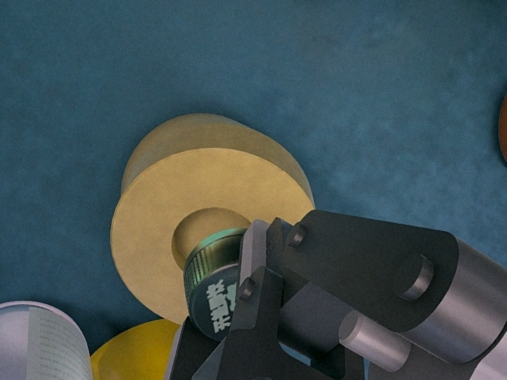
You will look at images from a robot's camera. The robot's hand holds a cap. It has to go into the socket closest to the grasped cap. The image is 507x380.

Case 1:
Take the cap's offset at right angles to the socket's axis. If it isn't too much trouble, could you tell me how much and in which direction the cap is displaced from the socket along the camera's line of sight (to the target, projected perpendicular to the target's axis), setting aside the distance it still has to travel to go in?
12 mm toward the camera
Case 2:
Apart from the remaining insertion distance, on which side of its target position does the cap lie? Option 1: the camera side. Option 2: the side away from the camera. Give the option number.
1
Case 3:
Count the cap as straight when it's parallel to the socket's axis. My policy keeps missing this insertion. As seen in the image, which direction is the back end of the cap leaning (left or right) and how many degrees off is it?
Right, 12 degrees
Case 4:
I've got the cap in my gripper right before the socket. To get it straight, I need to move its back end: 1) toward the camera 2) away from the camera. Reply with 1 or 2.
1
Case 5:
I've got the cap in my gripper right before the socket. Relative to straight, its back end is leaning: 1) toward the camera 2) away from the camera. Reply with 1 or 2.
2
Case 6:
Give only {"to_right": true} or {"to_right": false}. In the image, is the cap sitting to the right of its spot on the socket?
{"to_right": true}
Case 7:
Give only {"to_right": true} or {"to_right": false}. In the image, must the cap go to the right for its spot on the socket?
{"to_right": false}
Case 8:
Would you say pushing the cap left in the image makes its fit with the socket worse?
No
